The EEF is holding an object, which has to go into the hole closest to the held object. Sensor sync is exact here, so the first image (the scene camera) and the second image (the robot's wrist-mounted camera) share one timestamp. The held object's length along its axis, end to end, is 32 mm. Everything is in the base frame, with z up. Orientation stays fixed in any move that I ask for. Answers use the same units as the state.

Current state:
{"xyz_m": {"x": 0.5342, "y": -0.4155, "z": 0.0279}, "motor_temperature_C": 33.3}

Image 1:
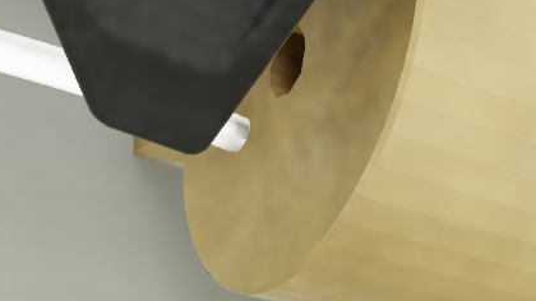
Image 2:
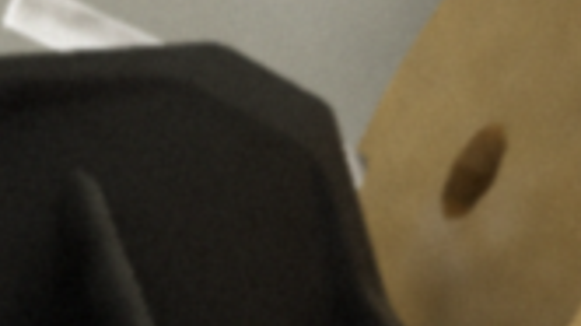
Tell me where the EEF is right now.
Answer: {"x": 0.5342, "y": -0.4155, "z": 0.0279}
